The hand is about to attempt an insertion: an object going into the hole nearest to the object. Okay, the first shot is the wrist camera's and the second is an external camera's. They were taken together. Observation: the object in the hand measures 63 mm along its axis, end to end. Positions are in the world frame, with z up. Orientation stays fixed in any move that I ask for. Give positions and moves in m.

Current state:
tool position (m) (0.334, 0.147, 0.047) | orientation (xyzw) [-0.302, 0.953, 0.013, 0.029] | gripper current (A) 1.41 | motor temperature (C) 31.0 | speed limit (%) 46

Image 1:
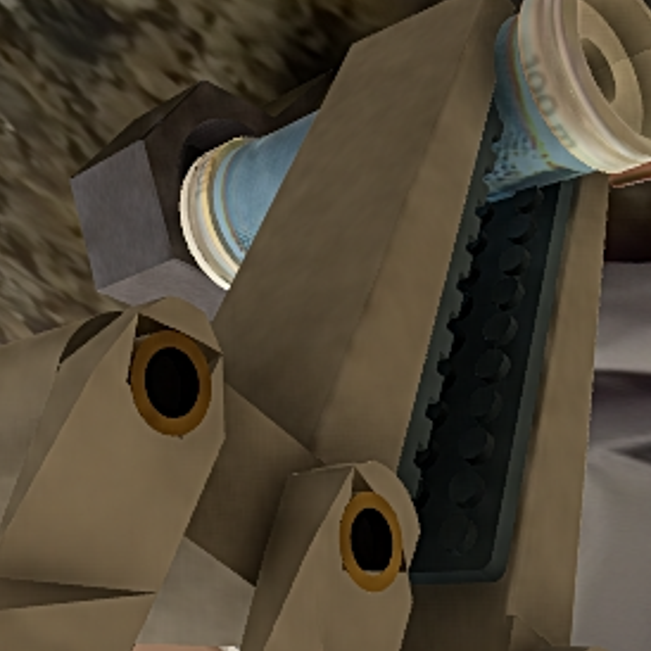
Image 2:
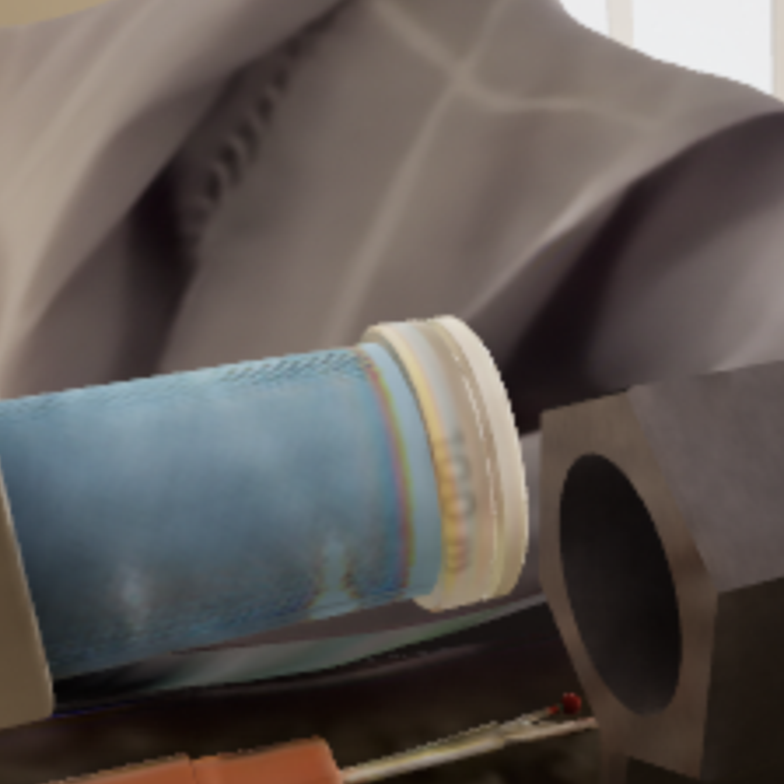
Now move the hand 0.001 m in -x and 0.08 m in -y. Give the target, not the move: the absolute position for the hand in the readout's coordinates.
(0.333, 0.067, 0.047)
